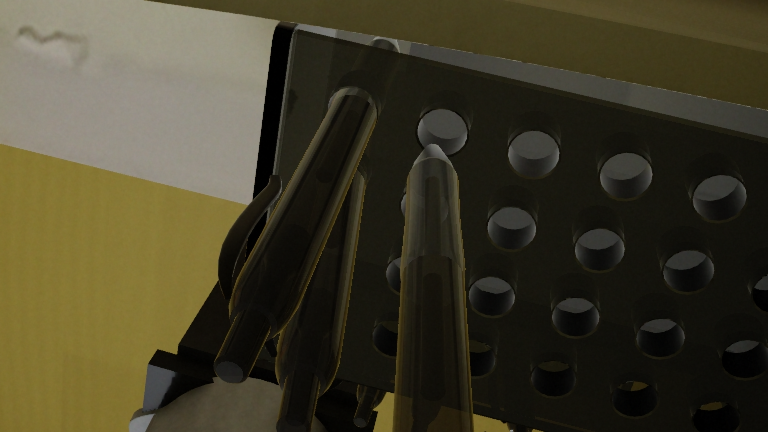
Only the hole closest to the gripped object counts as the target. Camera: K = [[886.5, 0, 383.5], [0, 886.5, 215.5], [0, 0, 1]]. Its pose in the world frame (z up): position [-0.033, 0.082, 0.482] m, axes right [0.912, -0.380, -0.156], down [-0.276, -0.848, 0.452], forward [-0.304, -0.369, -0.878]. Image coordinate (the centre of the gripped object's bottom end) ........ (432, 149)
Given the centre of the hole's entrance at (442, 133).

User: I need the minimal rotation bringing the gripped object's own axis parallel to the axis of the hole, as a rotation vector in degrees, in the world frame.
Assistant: [-3, -6, 0]

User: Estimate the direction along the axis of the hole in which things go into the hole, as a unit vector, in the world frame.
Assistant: [0.00, 0.00, -1.00]

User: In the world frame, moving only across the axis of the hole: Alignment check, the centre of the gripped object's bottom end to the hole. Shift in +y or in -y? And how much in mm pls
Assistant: +y, 2.8 mm

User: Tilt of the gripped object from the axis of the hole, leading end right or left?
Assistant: Left

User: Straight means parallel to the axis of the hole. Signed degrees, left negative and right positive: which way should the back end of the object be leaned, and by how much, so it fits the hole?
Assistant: -6°

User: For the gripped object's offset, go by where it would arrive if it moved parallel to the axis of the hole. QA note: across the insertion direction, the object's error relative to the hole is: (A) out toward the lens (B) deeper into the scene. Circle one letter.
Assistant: B

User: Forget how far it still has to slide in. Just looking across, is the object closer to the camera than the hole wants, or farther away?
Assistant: farther away
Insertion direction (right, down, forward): [0.16, -0.45, 0.88]
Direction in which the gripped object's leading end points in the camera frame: [0.05, -0.46, 0.89]
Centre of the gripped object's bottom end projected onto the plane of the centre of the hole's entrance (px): (432, 148)
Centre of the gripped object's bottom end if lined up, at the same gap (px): (441, 134)
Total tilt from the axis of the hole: 6 degrees
